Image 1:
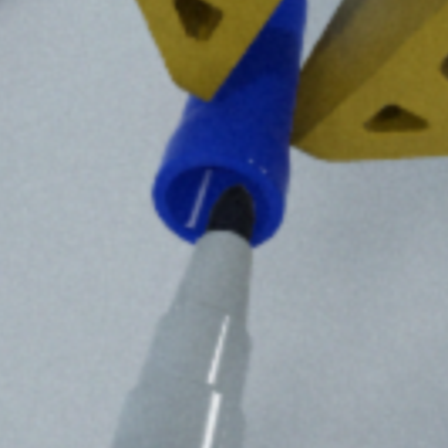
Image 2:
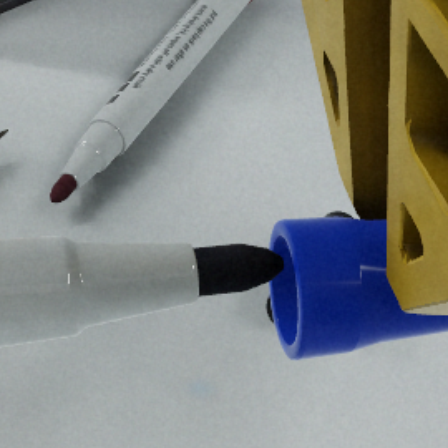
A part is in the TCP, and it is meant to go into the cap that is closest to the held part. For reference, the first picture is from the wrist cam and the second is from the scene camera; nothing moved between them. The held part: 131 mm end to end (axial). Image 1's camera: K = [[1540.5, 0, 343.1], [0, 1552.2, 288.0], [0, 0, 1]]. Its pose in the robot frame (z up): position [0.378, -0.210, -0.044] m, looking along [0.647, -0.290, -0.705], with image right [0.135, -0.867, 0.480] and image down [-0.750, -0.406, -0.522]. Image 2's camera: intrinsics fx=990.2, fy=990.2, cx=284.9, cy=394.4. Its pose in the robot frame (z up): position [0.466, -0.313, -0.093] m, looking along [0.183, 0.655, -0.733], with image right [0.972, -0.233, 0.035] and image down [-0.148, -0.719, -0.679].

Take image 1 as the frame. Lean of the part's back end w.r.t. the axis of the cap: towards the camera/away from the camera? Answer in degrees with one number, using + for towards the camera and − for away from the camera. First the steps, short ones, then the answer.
Leading end at (239, 187)
20 mm back along its center line: (203, 338)
If it were straight, that would be at (204, 336)
The difference has a component of 2.4 px away from the camera
At about 6.98 px/mm, that's 2.4 / 6.98 = 0.3 mm
Its back end leans asin(0.3 / 20) = 1° that way, so its leading end points towards the camera
=> -1
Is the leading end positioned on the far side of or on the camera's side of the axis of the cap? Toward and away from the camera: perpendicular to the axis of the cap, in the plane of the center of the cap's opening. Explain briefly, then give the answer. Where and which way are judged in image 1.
Image 1: leading end at (239, 187), cap at (217, 205)
Image 2: leading end at (283, 263), cap at (283, 290)
Let g be the gap along the axis, d the offset away from image 1's camera, and s the offset to the right in image 1
s ≈ 1.8 mm
In image 1 it looks -2.3 mm out along the axis: 0.71 g + 0.7 d - 0.01 s = -2.3
In image 2 it looks -2.6 mm across the axis (down is positive): 0.9 d + 0.43 s = -2.6
Solving: g = 0.5 mm, d = -3.7 mm
=> camera's side
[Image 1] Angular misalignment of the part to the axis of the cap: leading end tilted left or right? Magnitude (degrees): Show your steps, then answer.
Leading end at (239, 187)
20 mm back along its center line: (203, 338)
If it were straight, that would be at (204, 336)
The difference has a component of 1.4 px left
At about 10.85 px/mm, that's 1.4 / 10.85 = 0.1 mm
Its back end leans asin(0.1 / 20) = 0° that way
=> 0 degrees
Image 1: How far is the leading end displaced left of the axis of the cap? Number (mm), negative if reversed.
-1.8
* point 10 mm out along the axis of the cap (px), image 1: (200, 276)
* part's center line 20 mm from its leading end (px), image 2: (69, 285)
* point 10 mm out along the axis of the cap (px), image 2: (182, 300)
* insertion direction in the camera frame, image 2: [0.97, -0.12, 0.21]
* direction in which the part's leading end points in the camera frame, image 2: [0.97, -0.13, 0.20]
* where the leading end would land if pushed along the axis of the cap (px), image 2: (288, 262)
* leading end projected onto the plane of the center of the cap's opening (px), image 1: (240, 184)
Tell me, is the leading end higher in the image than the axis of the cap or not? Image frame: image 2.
yes
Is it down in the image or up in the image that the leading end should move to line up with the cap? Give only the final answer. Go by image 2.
down
